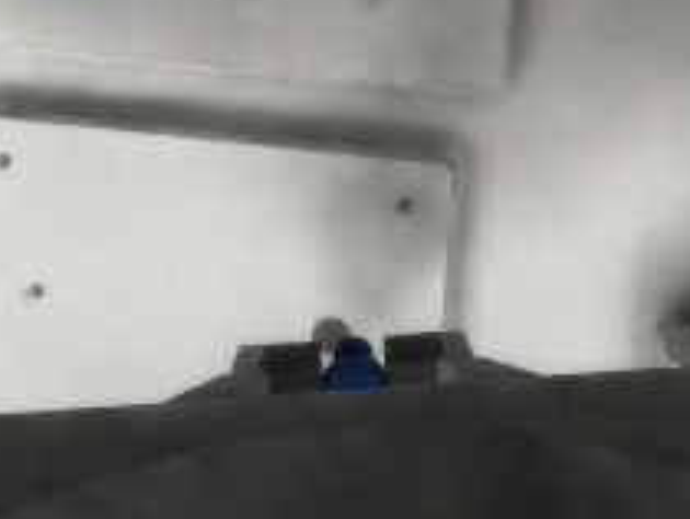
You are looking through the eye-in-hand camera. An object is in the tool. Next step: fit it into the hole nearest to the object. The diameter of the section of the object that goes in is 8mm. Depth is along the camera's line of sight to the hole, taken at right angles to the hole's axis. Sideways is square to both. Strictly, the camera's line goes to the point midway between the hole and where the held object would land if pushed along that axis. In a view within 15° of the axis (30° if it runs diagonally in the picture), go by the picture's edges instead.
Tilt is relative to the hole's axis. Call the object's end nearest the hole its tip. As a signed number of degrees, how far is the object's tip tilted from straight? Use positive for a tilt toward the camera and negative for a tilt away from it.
-12°
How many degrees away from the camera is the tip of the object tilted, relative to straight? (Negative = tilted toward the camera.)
12°
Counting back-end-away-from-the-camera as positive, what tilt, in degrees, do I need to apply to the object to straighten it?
12 degrees
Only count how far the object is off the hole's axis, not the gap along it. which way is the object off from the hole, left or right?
right
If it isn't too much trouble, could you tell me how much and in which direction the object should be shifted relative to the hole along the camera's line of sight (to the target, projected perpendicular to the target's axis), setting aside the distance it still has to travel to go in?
3 mm away from the camera
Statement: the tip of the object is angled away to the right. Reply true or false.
false
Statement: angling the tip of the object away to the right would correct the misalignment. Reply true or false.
true
